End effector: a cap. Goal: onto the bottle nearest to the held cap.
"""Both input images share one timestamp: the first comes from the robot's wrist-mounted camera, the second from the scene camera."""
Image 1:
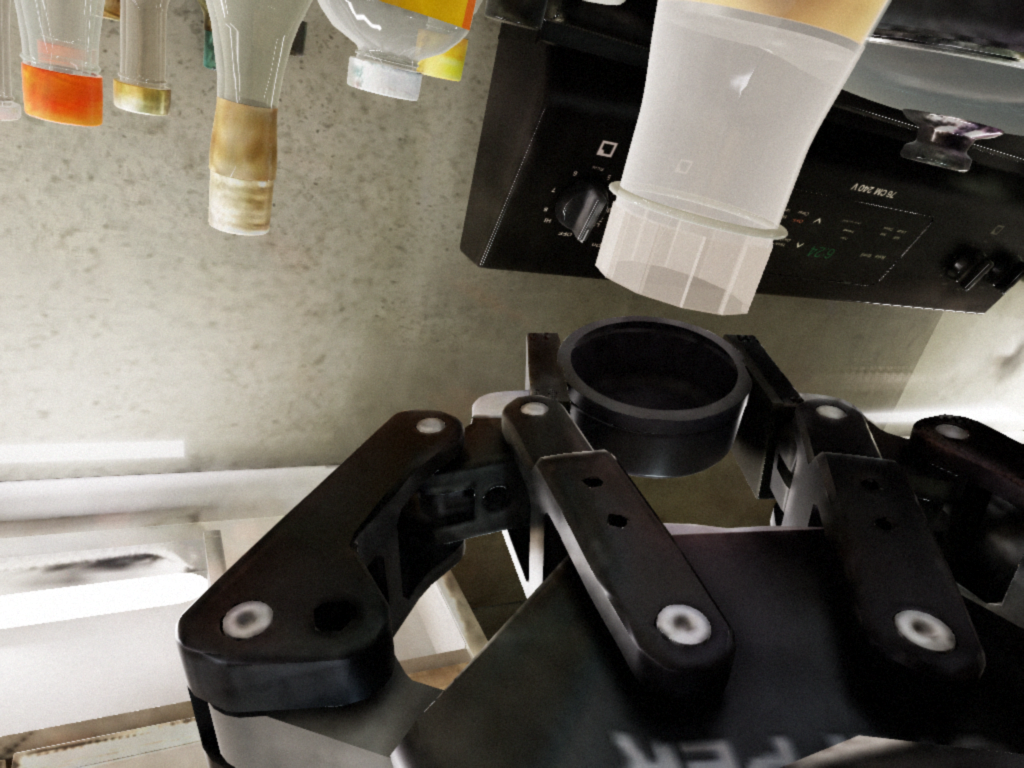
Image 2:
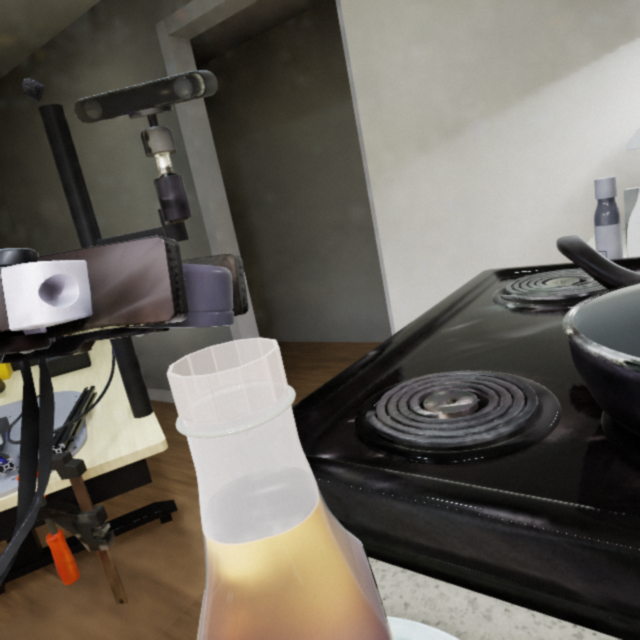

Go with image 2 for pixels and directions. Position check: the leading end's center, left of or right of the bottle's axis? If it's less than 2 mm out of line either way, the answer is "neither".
left
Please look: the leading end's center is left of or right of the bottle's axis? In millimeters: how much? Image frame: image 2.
14.1 mm left
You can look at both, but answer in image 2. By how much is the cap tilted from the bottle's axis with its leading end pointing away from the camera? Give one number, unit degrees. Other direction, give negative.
-6.4
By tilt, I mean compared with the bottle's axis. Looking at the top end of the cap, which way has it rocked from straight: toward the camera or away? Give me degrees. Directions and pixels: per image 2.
Away from the camera, 6.4°
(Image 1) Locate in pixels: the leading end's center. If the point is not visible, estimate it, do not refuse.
x=653, y=361
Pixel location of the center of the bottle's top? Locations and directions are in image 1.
x=672, y=284
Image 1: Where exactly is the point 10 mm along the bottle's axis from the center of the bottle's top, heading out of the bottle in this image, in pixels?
x=658, y=325
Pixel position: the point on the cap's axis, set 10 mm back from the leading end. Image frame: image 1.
x=647, y=398
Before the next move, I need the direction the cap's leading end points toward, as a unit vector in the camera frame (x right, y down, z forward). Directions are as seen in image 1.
[0.01, -0.82, -0.57]
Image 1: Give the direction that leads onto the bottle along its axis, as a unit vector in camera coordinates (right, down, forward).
[0.23, -0.89, -0.40]
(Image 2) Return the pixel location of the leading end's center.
x=166, y=323
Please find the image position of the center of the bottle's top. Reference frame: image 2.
x=223, y=356
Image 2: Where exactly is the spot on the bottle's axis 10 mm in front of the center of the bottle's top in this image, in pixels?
x=216, y=325
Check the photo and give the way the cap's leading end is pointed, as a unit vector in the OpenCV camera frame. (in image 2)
[-0.02, 1.00, 0.05]
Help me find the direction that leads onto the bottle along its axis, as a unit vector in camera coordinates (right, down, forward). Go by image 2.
[0.19, 0.95, 0.23]
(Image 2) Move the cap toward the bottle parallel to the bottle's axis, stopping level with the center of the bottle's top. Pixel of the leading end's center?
x=178, y=364
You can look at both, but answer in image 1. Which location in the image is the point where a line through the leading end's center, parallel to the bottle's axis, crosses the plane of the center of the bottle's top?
x=673, y=301
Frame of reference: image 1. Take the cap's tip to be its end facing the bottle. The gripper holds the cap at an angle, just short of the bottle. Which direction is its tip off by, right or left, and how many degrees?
Left, 8.7 degrees
